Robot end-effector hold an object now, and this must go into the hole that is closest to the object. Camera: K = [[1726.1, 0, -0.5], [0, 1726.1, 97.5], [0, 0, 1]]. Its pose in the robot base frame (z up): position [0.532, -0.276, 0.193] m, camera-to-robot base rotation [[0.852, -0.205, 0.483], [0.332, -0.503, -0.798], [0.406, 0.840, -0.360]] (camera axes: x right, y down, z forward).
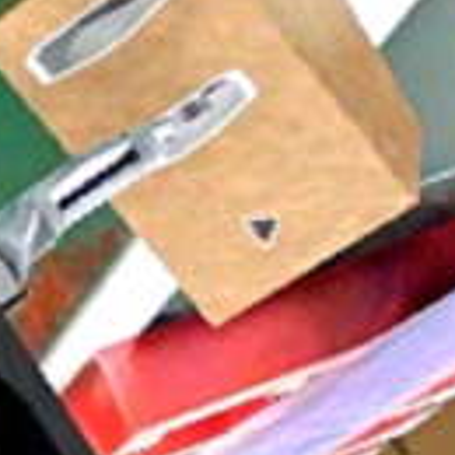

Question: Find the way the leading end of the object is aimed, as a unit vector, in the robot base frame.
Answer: [0.75, -0.58, -0.30]
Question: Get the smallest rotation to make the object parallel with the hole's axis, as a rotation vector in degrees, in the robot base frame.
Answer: [10, 11, 4]
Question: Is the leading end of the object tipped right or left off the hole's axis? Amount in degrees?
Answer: right, 9°
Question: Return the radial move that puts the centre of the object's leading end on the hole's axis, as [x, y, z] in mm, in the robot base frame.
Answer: [1.6, -0.6, 2.7]
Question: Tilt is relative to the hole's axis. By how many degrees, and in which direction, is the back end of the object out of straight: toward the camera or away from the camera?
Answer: 12°, toward the camera
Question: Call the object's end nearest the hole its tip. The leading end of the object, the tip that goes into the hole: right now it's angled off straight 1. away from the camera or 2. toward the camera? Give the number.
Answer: 1
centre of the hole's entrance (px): (182, 129)
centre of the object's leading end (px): (158, 139)
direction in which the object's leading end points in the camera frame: [0.32, -0.12, 0.94]
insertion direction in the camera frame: [0.24, -0.36, 0.90]
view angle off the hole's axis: 24°
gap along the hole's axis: 9.9 mm
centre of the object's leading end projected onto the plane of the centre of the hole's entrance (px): (168, 115)
